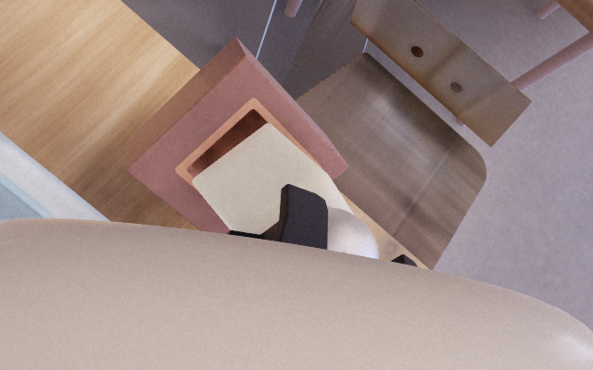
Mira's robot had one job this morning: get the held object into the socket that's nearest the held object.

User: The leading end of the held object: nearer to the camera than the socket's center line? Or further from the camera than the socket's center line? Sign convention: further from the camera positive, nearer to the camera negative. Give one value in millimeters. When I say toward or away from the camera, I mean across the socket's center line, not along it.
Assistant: 0.2
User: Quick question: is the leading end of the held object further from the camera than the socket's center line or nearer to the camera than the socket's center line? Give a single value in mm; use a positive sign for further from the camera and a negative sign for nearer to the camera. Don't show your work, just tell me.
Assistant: 0.2
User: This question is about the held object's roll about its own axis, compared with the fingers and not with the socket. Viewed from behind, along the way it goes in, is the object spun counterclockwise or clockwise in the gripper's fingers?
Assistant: clockwise
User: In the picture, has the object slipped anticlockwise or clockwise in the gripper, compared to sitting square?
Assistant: clockwise
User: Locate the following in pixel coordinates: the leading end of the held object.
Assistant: [255, 185]
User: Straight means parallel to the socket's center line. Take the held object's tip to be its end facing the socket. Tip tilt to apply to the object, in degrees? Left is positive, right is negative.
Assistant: -11°
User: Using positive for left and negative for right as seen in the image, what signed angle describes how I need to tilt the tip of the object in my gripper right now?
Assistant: -11°
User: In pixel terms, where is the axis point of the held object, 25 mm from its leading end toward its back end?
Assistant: [276, 206]
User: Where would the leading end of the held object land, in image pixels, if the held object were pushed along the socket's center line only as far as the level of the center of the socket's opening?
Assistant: [251, 169]
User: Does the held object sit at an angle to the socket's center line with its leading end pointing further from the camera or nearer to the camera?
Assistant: Further
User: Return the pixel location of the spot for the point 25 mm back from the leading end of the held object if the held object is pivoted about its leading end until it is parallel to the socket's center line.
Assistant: [264, 217]
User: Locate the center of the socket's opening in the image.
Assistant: [250, 169]
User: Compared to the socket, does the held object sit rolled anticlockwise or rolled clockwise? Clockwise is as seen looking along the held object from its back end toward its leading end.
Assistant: Clockwise
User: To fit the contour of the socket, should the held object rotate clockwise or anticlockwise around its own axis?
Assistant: Anticlockwise
